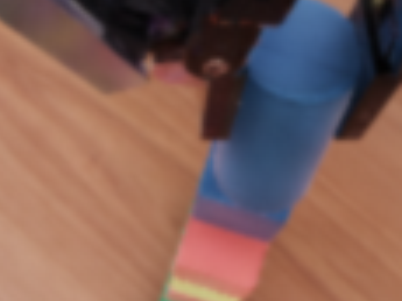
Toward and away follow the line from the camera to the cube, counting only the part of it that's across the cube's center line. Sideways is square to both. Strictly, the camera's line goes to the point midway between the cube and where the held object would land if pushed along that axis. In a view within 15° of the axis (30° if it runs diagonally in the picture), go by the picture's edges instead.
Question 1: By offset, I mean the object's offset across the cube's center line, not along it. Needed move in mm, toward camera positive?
-3.1 mm
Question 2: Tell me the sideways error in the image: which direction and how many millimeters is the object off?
Right, 2.5 mm
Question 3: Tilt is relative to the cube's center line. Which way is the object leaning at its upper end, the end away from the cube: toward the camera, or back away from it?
Back away from it
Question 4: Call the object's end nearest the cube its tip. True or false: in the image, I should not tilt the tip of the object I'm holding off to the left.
False
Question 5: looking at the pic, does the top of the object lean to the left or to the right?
left
